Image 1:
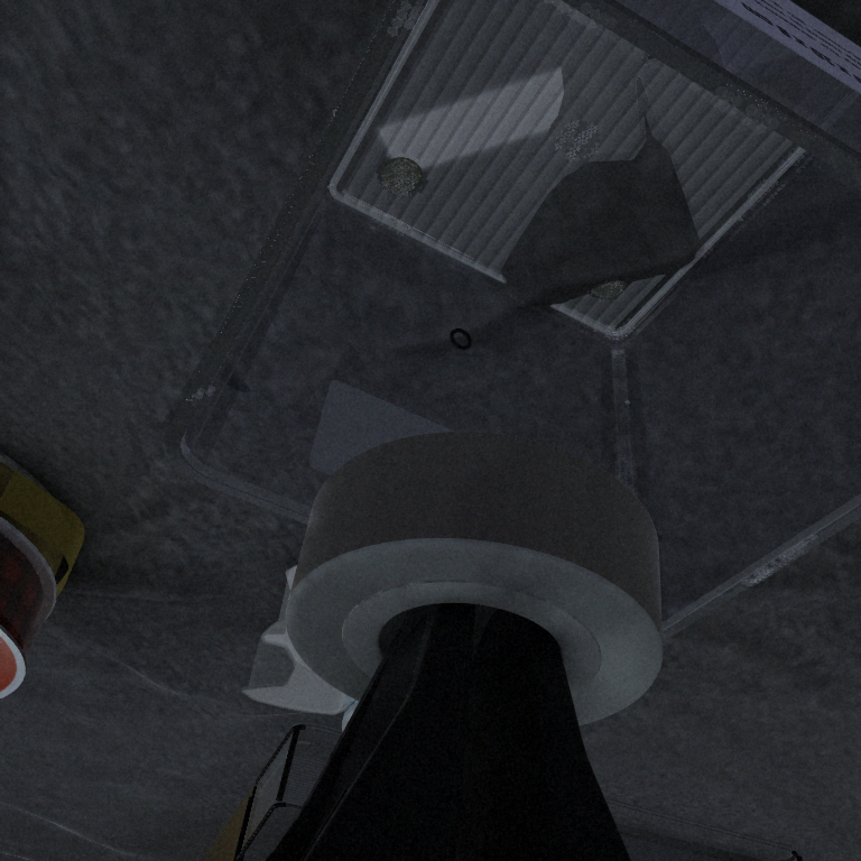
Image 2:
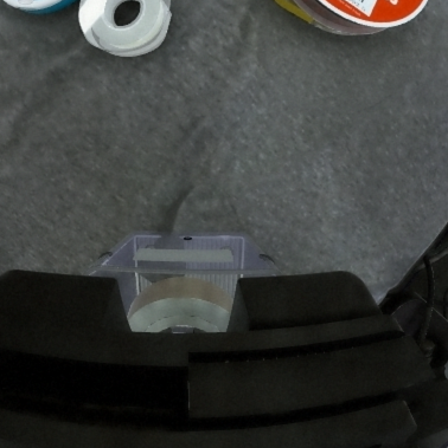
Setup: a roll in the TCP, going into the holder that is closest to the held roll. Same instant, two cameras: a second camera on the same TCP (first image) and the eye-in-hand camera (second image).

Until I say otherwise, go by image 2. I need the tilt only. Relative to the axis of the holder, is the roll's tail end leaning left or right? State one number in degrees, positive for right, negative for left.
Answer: +1
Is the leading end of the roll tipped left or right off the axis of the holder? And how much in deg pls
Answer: Left, 1°
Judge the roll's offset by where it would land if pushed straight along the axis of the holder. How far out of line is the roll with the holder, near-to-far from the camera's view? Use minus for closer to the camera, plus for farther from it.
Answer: -25.0 mm
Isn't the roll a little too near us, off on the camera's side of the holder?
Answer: Yes
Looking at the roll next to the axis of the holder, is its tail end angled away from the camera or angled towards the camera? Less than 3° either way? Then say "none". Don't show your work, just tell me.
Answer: none
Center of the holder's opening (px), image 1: [579, 410]
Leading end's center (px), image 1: [481, 545]
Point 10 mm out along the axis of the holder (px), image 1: [579, 463]
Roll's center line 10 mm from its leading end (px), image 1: [475, 600]
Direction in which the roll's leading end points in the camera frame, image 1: [0.12, -0.74, 0.66]
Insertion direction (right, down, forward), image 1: [0.10, -0.74, 0.66]
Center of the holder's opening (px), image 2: [184, 349]
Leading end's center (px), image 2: [184, 324]
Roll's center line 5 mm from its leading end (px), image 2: [184, 330]
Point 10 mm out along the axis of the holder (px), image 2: [183, 361]
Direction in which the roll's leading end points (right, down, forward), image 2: [0.00, -0.14, 0.99]
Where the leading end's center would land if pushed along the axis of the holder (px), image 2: [185, 313]
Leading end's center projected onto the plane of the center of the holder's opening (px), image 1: [485, 495]
